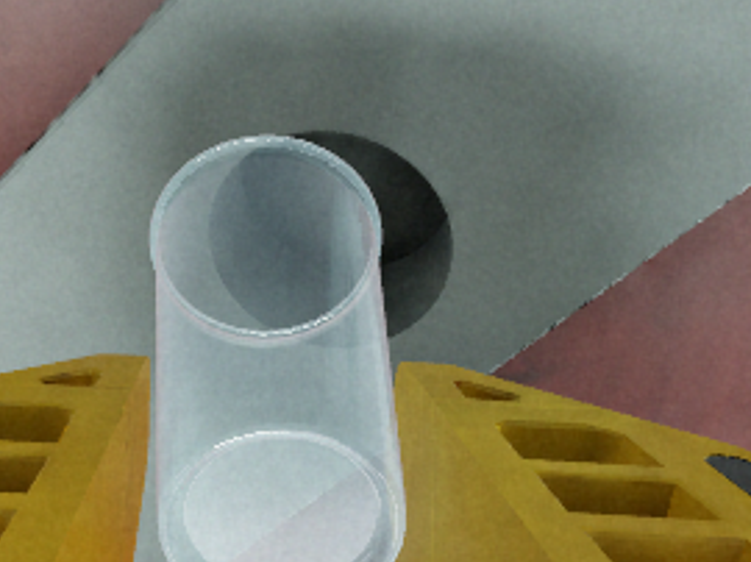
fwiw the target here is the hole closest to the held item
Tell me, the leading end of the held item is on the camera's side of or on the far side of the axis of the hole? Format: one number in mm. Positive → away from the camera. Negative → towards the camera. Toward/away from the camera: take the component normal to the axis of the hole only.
-2.7
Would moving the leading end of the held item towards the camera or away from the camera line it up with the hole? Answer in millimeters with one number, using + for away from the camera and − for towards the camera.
2.7
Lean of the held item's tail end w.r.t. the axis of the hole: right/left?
right
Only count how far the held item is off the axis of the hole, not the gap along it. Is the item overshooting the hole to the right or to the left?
left
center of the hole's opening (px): (328, 243)
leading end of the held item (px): (265, 239)
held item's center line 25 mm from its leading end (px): (271, 344)
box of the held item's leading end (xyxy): [150, 134, 381, 335]
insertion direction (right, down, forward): [0.21, -0.40, 0.89]
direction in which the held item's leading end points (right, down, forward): [0.01, -0.41, 0.91]
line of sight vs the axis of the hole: 30°
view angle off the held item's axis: 30°
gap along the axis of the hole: 8.8 mm
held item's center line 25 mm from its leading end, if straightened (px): (228, 340)
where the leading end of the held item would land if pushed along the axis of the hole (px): (276, 210)
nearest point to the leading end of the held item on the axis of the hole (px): (319, 274)
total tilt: 12°
